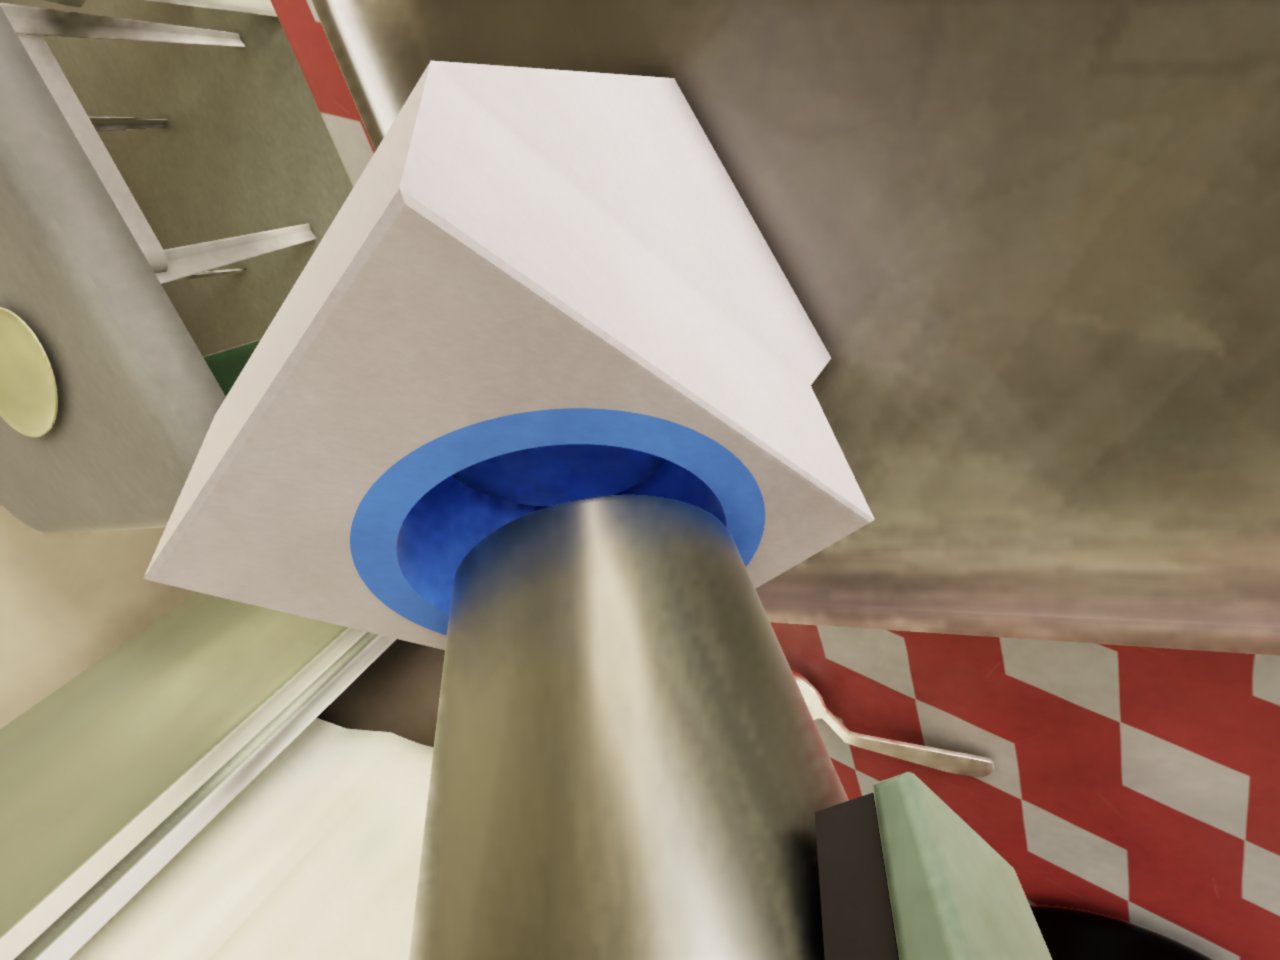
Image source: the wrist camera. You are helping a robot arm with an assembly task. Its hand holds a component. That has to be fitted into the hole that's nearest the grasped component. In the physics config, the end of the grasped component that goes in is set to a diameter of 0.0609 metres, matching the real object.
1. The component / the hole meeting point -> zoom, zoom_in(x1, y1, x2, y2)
zoom_in(200, 180, 980, 960)
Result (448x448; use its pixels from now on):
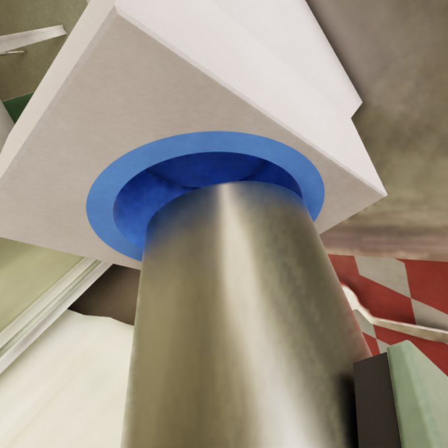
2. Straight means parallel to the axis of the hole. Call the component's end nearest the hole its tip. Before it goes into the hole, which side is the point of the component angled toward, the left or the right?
It's angled toward the left.
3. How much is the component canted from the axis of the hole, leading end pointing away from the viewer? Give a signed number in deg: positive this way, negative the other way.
-2
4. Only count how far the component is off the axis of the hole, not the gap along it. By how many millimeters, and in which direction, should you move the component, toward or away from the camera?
2.4 mm toward the camera
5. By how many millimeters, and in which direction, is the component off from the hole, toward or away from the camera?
2.4 mm away from the camera
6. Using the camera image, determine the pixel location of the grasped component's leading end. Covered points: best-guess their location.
(228, 228)
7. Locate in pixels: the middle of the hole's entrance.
(211, 216)
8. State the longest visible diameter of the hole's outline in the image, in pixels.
190 px
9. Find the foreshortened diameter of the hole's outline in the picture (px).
107 px
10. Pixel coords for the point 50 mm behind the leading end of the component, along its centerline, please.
(255, 401)
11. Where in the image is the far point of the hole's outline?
(216, 258)
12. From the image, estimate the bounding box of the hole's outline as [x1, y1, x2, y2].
[112, 152, 301, 260]
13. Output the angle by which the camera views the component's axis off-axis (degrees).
61 deg
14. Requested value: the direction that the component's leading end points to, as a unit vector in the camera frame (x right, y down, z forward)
[-0.18, -0.78, 0.60]
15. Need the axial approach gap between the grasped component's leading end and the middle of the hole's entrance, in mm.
4.2 mm
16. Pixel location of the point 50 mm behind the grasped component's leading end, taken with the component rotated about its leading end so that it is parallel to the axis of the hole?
(247, 402)
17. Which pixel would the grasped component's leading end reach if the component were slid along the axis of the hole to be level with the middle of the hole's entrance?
(227, 218)
